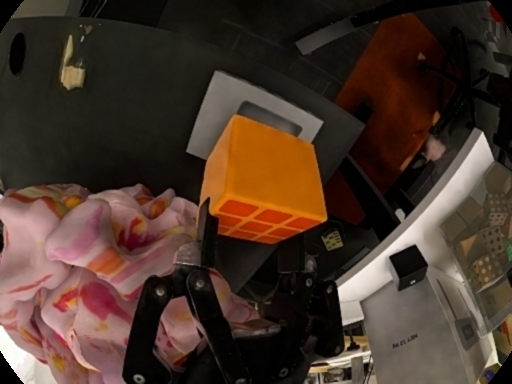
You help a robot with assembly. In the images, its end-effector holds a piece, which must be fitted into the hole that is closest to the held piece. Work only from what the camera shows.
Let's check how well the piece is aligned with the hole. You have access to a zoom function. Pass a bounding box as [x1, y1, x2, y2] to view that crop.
[170, 80, 370, 280]
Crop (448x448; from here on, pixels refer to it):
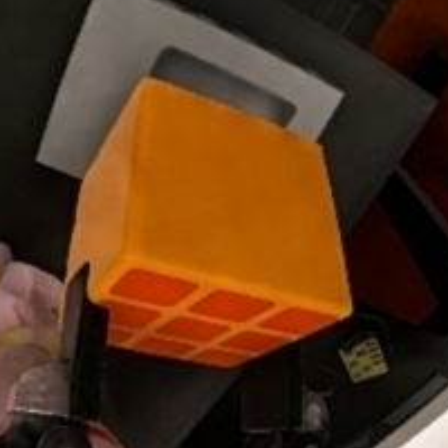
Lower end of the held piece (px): (193, 160)
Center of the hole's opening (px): (198, 133)
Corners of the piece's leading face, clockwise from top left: (132, 67), (320, 140), (235, 226), (84, 182)
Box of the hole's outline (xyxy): [103, 38, 298, 217]
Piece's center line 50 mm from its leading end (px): (182, 308)
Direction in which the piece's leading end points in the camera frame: [0.06, -0.86, 0.50]
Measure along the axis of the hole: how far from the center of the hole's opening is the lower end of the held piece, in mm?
Can't tell exactly from this far: about 40 to 60 mm. A closer look would settle it.
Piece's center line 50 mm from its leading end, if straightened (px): (185, 248)
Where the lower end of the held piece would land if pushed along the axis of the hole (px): (197, 119)
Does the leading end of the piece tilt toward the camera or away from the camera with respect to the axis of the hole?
Toward
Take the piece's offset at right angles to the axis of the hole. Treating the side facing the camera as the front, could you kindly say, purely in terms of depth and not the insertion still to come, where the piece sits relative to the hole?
In front of it
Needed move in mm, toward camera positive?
-5.7 mm
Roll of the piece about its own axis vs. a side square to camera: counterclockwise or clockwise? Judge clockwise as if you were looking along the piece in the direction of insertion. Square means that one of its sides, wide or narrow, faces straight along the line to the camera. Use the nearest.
Clockwise
